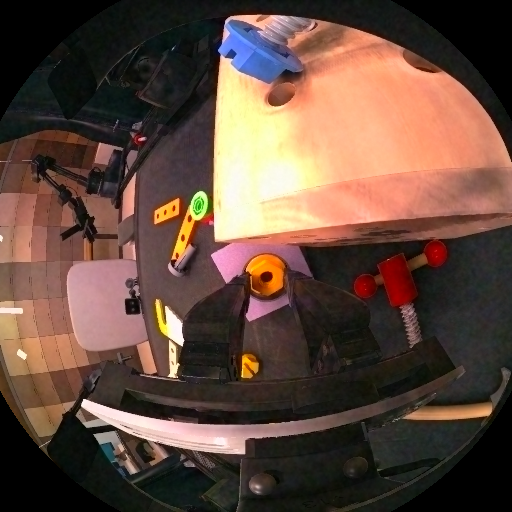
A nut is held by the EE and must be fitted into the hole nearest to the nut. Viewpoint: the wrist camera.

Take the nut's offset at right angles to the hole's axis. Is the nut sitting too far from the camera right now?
No
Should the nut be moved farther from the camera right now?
Yes
